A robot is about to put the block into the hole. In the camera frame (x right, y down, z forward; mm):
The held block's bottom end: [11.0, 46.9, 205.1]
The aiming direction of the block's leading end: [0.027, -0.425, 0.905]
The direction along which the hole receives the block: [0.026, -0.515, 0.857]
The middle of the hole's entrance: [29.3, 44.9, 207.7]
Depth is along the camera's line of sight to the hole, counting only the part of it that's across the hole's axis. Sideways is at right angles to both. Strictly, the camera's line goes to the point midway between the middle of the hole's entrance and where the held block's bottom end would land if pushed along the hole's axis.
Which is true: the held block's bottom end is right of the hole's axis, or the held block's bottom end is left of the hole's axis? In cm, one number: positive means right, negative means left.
-1.8
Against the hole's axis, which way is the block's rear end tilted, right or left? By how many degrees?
Right, 1°
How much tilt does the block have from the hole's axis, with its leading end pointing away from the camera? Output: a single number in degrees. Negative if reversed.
6
